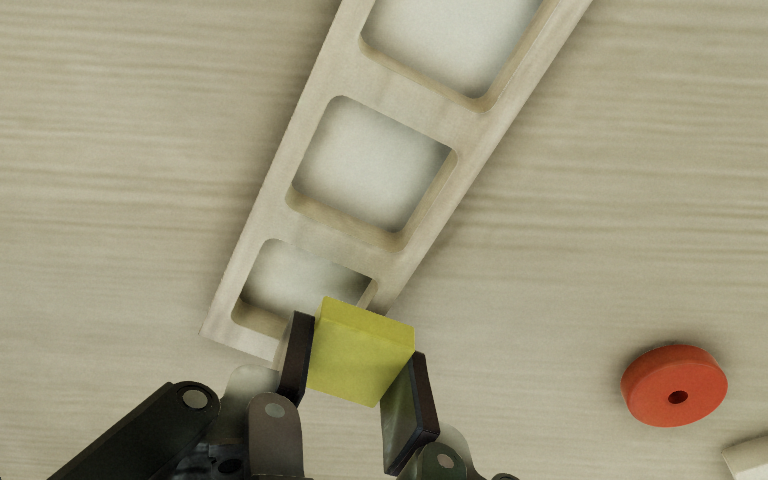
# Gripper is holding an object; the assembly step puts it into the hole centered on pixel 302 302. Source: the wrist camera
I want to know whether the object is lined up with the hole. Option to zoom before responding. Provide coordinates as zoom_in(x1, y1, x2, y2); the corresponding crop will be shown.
zoom_in(100, 100, 480, 480)
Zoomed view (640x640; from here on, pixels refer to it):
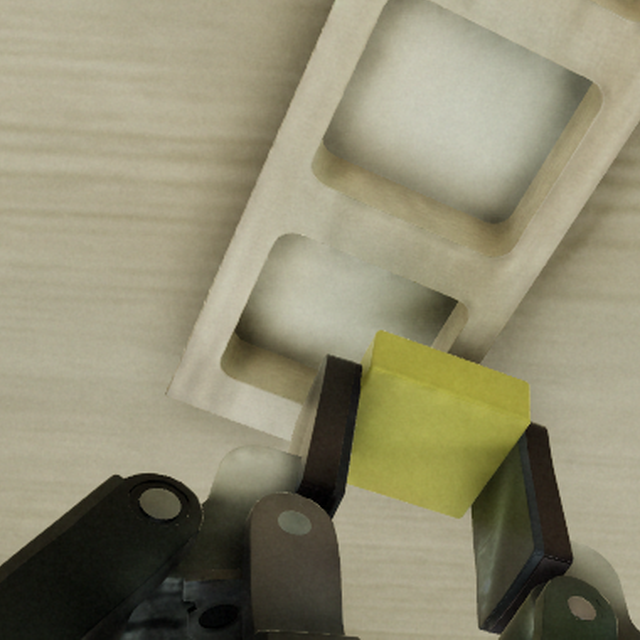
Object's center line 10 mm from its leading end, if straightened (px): [420, 444]
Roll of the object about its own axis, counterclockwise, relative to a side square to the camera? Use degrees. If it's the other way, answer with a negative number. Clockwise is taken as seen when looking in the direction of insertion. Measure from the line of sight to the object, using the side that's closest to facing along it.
-18
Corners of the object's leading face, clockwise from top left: [378, 325], [531, 380], [463, 478], [321, 432]
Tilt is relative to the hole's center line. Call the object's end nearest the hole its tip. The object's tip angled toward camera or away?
toward
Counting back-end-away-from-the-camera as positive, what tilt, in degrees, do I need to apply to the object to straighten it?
-3 degrees
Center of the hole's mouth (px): [341, 340]
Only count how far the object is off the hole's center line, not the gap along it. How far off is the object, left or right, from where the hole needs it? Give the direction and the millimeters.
18.0 mm right
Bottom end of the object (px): [423, 407]
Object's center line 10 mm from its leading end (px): [419, 446]
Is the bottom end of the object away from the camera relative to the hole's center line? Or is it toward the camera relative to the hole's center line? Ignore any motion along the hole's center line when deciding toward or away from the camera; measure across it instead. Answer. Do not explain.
Away
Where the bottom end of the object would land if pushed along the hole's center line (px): [426, 381]
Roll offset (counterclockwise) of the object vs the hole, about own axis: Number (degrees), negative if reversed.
2
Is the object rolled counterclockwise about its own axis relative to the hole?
Yes
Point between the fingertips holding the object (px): [420, 418]
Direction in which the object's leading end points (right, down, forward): [0.03, -0.58, 0.81]
